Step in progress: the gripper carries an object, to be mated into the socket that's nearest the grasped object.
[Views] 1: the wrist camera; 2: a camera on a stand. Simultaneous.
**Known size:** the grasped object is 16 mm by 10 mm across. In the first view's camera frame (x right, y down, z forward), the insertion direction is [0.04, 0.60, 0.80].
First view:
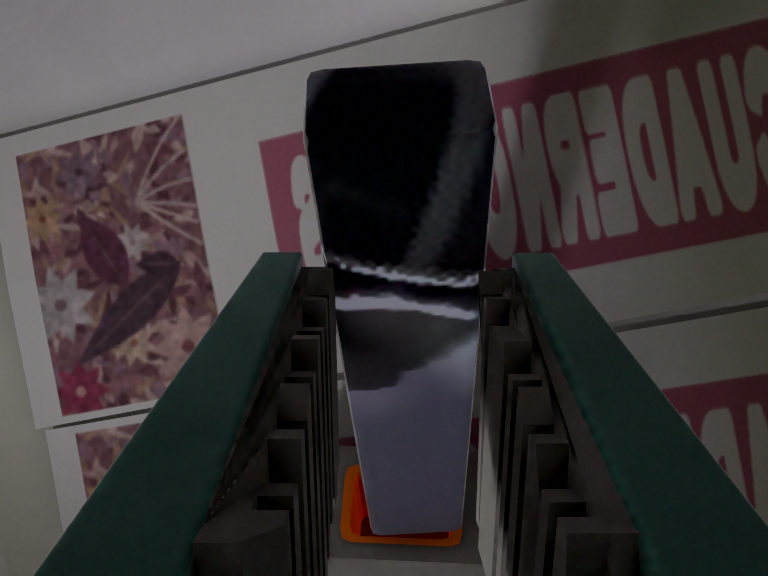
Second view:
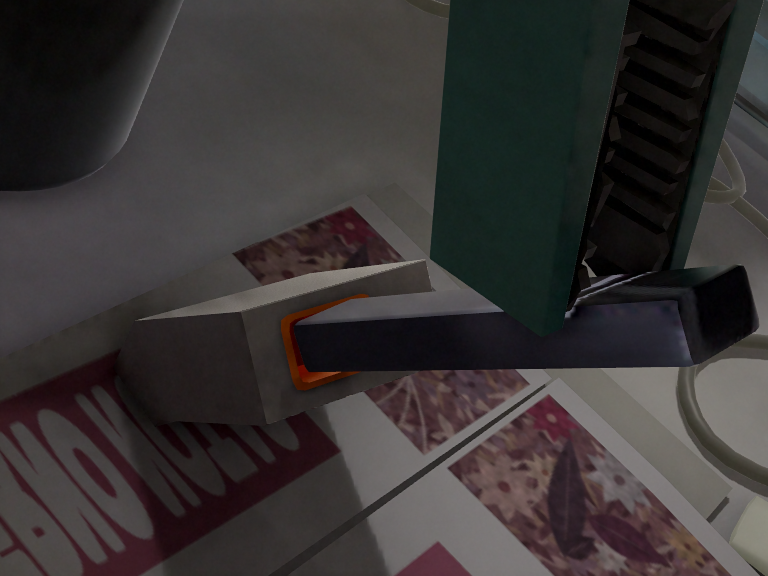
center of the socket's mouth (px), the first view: (402, 504)
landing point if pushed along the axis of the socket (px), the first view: (415, 513)
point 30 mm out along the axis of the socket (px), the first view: (398, 428)
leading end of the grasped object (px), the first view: (415, 507)
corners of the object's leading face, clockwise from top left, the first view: (369, 483), (457, 478), (463, 532), (370, 537)
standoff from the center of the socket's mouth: 3.1 mm
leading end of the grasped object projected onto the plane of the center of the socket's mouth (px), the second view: (321, 335)

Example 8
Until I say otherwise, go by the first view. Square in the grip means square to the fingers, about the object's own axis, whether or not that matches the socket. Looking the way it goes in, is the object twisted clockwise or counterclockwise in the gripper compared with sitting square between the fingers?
It's twisted counterclockwise in the gripper.

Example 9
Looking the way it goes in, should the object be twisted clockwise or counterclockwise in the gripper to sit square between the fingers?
It should be twisted clockwise in the gripper.
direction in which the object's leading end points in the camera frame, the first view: [0.05, 0.60, 0.80]
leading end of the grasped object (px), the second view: (330, 335)
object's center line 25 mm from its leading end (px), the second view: (412, 330)

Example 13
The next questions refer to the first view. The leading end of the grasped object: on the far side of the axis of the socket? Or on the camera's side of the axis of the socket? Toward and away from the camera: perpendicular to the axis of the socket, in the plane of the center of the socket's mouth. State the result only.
camera's side

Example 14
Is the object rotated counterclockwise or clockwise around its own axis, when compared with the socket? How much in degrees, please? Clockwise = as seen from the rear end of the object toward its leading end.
5° counterclockwise

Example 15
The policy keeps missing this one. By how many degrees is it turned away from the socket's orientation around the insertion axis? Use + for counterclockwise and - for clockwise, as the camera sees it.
5°

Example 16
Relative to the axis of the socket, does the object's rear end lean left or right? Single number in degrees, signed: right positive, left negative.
-1
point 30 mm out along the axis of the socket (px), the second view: (430, 336)
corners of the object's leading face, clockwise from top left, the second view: (288, 324), (354, 296), (369, 345), (304, 375)
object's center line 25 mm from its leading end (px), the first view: (412, 445)
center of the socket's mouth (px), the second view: (333, 341)
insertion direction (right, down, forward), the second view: [-0.59, 0.06, 0.80]

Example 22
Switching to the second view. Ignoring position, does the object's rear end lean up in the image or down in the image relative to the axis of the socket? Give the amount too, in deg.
0°

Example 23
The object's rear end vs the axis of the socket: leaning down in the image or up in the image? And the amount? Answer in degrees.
0°
